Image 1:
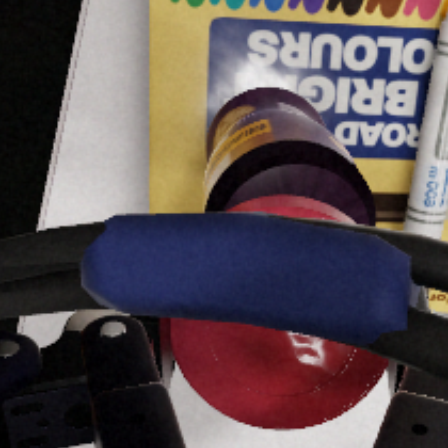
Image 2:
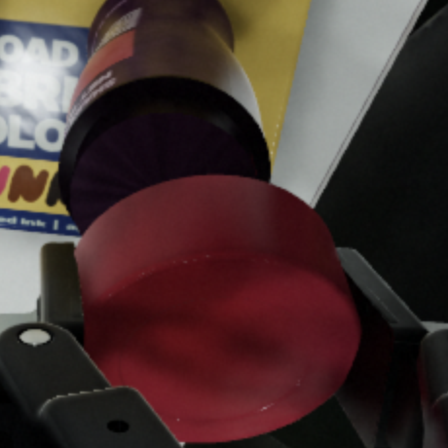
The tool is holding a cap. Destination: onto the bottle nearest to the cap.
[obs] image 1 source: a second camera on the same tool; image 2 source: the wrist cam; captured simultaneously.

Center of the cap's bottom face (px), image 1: (282, 300)
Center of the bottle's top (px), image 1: (294, 239)
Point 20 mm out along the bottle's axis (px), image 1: (302, 266)
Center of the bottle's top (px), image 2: (163, 199)
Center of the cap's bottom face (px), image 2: (199, 278)
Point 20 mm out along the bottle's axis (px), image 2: (164, 246)
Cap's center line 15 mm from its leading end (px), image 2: (209, 338)
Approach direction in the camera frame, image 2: [0.11, -0.52, 0.85]
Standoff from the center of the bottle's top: 34.9 mm
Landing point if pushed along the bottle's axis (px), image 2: (192, 191)
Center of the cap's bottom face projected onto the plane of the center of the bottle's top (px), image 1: (271, 248)

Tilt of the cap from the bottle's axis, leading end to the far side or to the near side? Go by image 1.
Far side

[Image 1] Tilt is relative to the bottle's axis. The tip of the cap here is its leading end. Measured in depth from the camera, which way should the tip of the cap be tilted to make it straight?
Toward the camera

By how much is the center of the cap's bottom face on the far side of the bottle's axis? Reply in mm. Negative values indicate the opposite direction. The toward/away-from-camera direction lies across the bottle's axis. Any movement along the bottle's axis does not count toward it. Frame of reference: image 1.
+0.9

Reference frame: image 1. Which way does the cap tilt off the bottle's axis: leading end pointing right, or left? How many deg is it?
Right, 3°

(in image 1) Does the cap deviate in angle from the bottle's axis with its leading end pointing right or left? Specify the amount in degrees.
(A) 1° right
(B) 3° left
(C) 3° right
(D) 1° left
C

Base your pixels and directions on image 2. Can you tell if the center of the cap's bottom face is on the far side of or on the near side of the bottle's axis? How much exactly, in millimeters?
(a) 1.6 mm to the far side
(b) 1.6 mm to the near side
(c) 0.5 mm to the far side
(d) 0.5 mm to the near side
b
